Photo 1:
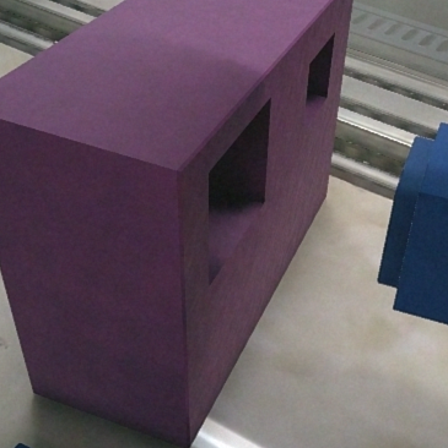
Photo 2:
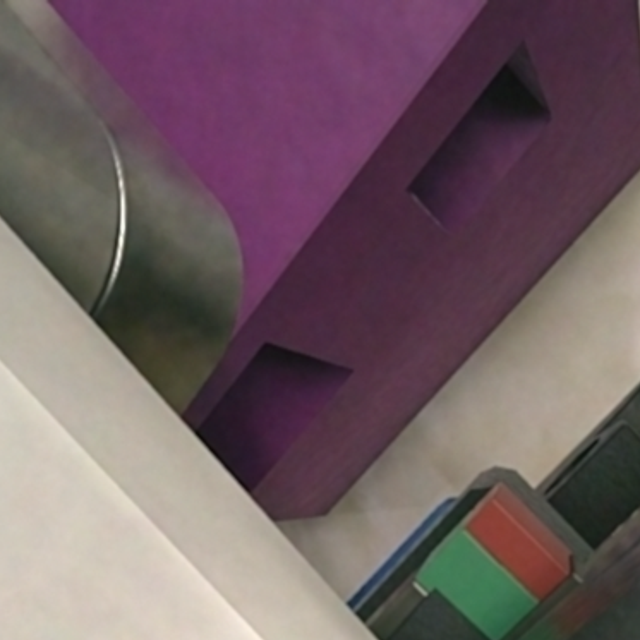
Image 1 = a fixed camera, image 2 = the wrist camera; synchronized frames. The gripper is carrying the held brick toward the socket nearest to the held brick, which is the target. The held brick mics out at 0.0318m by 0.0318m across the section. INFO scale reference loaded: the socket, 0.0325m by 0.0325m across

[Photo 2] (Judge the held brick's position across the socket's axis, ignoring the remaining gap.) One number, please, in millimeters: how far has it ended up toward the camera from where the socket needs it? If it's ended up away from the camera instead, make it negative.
+4.2 mm

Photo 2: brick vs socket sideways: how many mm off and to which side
5.9 mm, right

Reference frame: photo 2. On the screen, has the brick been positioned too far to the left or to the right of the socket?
It has been positioned too far to the right.

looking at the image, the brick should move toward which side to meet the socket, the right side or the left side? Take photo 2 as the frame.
the left side
